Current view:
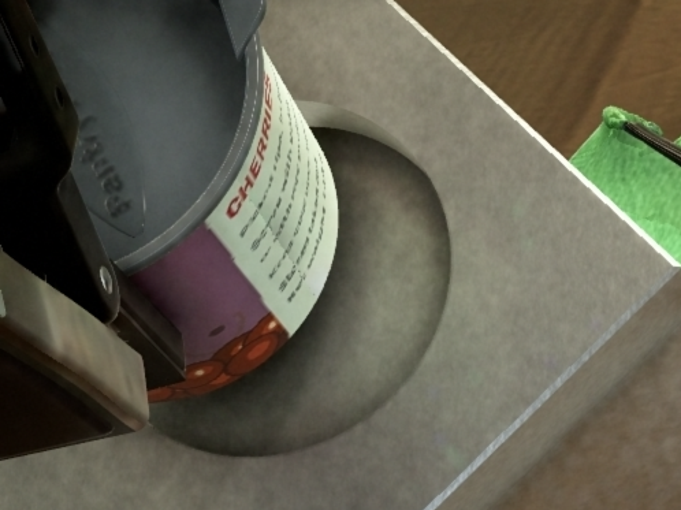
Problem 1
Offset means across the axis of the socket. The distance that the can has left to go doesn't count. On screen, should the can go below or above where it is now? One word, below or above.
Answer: below
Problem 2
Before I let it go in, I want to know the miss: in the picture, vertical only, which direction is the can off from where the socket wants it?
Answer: Up
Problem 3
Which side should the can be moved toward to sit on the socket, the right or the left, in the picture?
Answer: right
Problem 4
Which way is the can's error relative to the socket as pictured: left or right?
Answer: Left
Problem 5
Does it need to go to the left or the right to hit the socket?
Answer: right
